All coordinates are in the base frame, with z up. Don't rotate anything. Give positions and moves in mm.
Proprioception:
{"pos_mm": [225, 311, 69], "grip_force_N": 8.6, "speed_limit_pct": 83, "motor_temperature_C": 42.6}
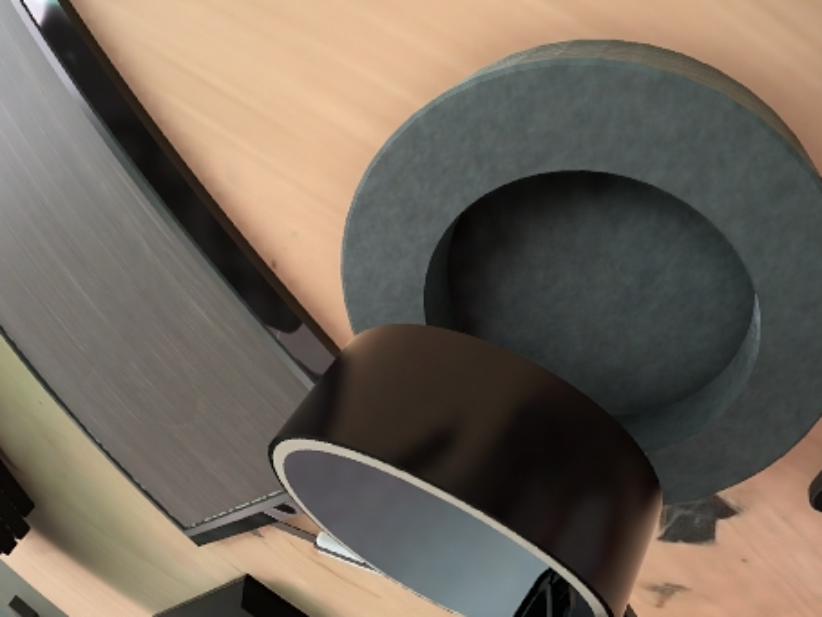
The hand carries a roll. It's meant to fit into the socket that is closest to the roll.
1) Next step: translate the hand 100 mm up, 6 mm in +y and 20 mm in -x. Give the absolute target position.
[205, 317, 169]
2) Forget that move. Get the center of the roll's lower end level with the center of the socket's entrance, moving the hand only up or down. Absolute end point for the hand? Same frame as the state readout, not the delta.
[225, 311, 42]
